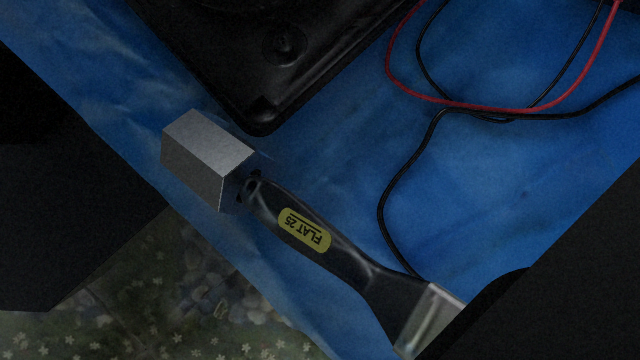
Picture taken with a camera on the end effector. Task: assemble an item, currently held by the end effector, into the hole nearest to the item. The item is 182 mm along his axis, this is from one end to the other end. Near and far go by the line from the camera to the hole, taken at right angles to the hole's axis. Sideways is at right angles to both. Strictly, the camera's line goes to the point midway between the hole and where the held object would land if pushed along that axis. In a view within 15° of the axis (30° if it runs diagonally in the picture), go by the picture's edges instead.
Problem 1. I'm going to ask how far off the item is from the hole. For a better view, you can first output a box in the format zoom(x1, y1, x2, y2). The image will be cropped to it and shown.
zoom(170, 80, 340, 250)
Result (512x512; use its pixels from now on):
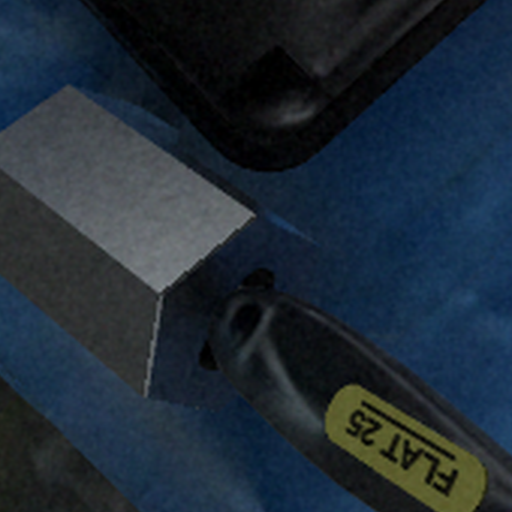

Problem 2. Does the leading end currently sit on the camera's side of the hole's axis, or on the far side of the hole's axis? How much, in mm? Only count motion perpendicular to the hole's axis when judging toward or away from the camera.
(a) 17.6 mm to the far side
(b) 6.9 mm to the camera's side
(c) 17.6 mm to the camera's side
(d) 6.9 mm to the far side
b

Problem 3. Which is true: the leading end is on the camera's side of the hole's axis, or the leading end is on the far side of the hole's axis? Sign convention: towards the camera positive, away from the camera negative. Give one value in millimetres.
+6.9

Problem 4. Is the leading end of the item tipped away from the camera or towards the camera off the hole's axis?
away
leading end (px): (221, 310)
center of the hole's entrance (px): (237, 319)
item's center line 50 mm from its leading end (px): (393, 440)
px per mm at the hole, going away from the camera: 3.2
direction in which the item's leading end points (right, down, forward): [-0.64, -0.38, 0.67]

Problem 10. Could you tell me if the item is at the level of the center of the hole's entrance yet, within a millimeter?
yes
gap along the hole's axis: 1.0 mm
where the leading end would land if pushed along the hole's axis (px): (218, 307)
